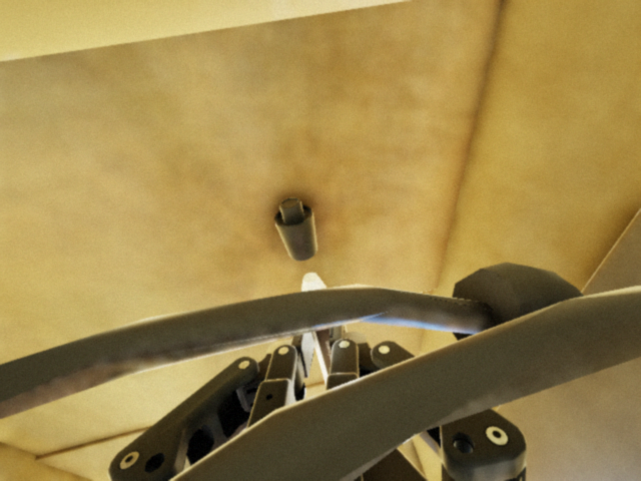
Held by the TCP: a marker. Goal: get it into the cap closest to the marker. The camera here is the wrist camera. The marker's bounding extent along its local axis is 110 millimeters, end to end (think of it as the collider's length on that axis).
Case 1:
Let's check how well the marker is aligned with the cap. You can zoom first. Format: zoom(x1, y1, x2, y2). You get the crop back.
zoom(250, 210, 360, 320)
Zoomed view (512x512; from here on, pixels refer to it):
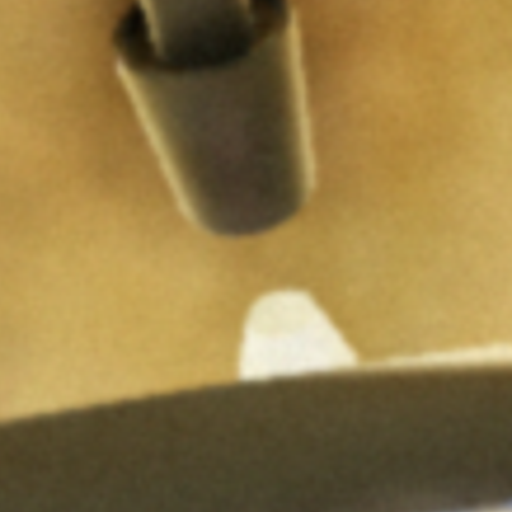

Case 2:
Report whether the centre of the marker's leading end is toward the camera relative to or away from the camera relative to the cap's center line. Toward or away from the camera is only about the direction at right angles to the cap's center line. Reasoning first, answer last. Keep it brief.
Leading end at (281, 314), cap at (247, 190)
Gap along the axis ≈ 12.0 mm
Pushed straight in, it lands at (260, 239)
Its miss has a component of 50.6 px toward the camera
Scale that way ≈ 5.89 px/mm
Offset = 50.6 / 5.89 = 8.6 mm
So: toward

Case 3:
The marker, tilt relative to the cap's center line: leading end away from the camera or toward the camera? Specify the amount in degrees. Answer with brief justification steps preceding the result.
Leading end at (281, 314)
10 mm back along its center line: (297, 376)
If it were straight, that would be at (297, 370)
The difference has a component of 5.5 px toward the camera
At about 6.36 px/mm, that's 5.5 / 6.36 = 0.9 mm
Its rear end leans asin(0.9 / 10) = 5° that way, so its leading end points away from the camera
So: 5° away
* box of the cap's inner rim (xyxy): [184, 148, 311, 235]
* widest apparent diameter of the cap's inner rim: 129 px
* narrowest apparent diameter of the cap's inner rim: 82 px
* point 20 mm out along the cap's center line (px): (280, 309)
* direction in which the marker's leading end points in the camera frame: [-0.17, -0.82, -0.55]
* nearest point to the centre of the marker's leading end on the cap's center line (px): (268, 264)
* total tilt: 5°
